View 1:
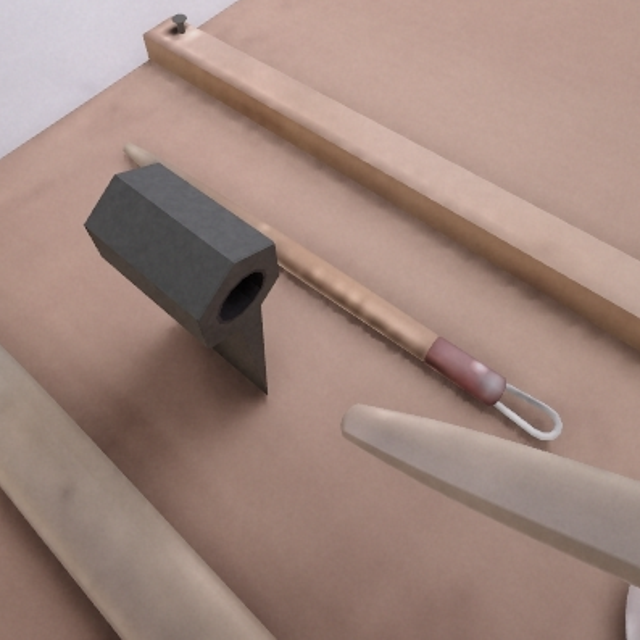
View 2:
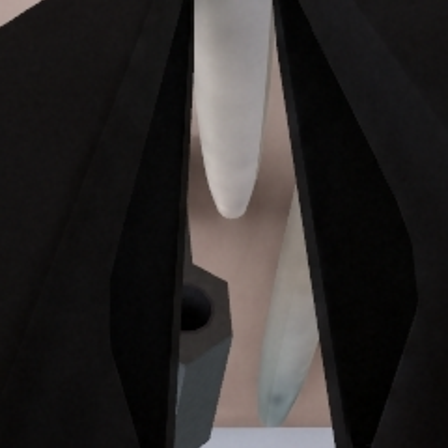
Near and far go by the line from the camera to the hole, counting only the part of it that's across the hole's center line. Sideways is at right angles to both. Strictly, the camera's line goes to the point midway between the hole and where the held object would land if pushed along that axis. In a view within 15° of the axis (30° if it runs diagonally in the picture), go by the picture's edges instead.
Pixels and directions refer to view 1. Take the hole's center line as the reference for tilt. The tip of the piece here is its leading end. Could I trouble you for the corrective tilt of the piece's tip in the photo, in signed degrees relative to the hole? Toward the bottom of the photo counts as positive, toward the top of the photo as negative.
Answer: -17°

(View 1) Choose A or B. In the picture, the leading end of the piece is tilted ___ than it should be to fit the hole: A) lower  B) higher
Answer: A

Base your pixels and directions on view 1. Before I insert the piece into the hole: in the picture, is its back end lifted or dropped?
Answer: Lifted

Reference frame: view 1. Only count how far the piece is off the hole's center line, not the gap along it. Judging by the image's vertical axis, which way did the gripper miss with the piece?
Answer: Down

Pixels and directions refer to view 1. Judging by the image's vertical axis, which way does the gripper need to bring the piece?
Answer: Up

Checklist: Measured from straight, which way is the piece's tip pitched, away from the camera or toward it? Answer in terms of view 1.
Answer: The tip is pitched 18° away from the camera.

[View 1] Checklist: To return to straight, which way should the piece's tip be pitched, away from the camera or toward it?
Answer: The tip should be pitched 18° toward the camera.

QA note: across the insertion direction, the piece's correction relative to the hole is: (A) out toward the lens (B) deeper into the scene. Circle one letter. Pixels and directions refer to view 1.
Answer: B

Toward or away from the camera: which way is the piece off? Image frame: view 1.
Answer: Toward the camera

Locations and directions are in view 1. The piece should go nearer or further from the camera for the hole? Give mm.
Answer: Further, 2.7 mm.
